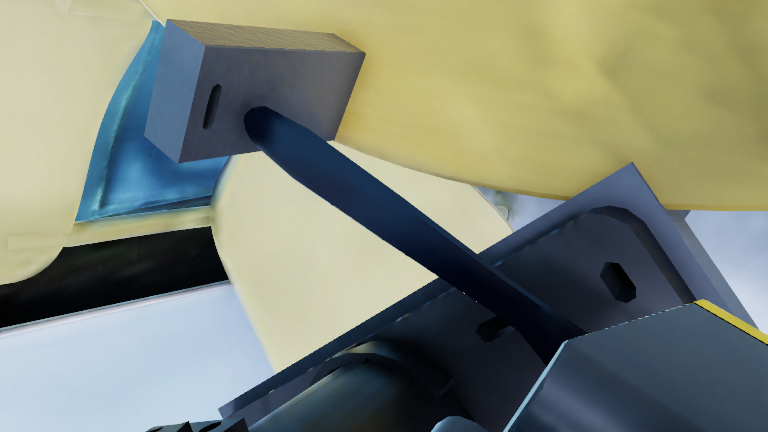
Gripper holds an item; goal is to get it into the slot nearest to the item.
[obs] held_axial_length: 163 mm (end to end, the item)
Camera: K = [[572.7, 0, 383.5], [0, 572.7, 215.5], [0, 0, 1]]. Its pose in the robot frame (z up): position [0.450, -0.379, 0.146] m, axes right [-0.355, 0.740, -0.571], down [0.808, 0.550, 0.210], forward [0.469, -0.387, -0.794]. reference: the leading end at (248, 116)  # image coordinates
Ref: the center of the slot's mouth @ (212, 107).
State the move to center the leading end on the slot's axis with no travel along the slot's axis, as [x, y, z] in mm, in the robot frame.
[-2.1, 0.0, 10.3]
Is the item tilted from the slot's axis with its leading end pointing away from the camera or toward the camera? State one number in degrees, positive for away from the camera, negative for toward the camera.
0
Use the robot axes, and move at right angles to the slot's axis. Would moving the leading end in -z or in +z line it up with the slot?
+z
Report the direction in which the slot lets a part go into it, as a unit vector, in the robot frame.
[0.00, -1.00, 0.00]
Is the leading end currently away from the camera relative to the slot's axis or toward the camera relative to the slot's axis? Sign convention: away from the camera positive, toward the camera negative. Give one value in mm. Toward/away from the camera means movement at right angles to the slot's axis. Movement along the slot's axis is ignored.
10
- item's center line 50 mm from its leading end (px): (391, 223)
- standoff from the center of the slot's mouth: 2 mm
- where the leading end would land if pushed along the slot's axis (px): (242, 112)
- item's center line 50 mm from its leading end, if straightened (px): (391, 223)
